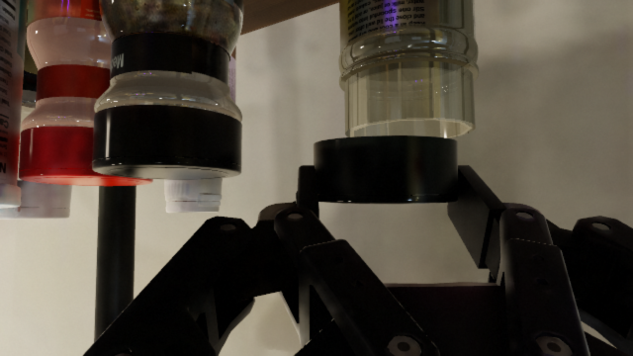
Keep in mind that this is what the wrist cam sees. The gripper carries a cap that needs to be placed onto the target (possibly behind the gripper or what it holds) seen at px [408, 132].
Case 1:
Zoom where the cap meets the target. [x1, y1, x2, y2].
[220, 10, 560, 350]
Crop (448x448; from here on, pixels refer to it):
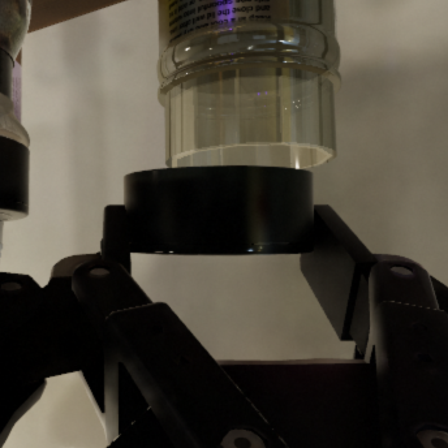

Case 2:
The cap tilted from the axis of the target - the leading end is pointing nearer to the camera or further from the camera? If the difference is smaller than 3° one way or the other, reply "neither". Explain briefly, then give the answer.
If it were straight, the cap would be seen about 80° from end-on
It's seen about 85° from end-on
Its tail end leans 85 - 80 = 5° further from the camera, so its leading end points nearer to the camera
=> Nearer

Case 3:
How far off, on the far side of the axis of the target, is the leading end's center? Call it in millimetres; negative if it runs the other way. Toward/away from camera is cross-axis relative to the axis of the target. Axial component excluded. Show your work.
Leading end at (216, 175), target at (248, 161)
Gap along the axis ≈ 5.5 mm
Pushed straight on, it lands at (215, 157)
Its miss has a component of 5.9 px nearer to the camera
Scale that way ≈ 0.67 px/mm
Offset = 5.9 / 0.67 = 8.8 mm
=> -8.8

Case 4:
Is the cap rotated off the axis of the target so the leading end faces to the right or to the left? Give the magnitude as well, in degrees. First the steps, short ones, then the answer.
Leading end at (216, 175)
20 mm back along its center line: (216, 244)
If it were straight, that would be at (217, 244)
The difference has a component of 1.4 px to the left
At about 3.49 px/mm, that's 1.4 / 3.49 = 0.4 mm
Its tail end leans asin(0.4 / 20) = 1° that way, so its leading end points to the right
=> Right, 1°
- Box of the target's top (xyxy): [171, 143, 332, 175]
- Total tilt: 5°
